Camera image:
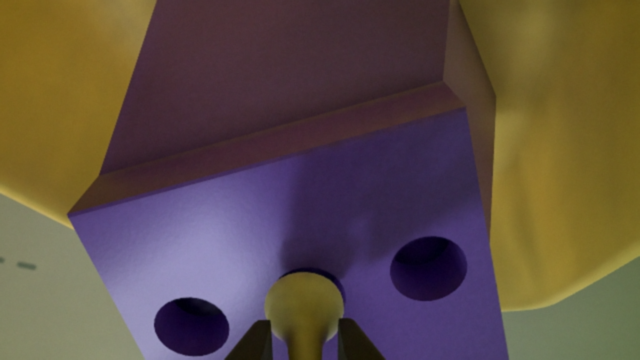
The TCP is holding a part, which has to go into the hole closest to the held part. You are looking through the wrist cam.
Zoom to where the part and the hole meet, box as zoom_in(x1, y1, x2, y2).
zoom_in(170, 140, 390, 360)
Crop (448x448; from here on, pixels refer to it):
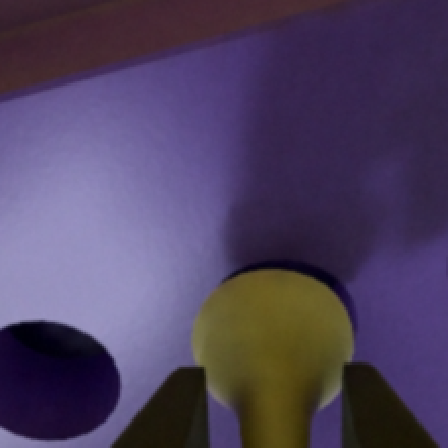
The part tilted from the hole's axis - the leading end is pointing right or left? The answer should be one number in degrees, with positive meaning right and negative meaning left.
0
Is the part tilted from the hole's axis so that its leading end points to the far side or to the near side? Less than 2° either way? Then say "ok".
Near side
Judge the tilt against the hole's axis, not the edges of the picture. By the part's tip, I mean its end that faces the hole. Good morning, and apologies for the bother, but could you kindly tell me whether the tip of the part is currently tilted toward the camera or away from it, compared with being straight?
Toward
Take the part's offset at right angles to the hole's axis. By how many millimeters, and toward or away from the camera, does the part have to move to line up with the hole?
5.6 mm away from the camera.
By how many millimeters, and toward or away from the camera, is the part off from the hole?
5.6 mm toward the camera.
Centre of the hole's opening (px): (280, 324)
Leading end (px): (272, 331)
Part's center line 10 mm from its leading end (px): (272, 396)
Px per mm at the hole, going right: 8.4
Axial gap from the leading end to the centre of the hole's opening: 8.6 mm
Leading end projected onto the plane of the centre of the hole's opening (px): (272, 285)
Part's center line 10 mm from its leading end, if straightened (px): (273, 392)
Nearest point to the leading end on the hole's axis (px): (281, 371)
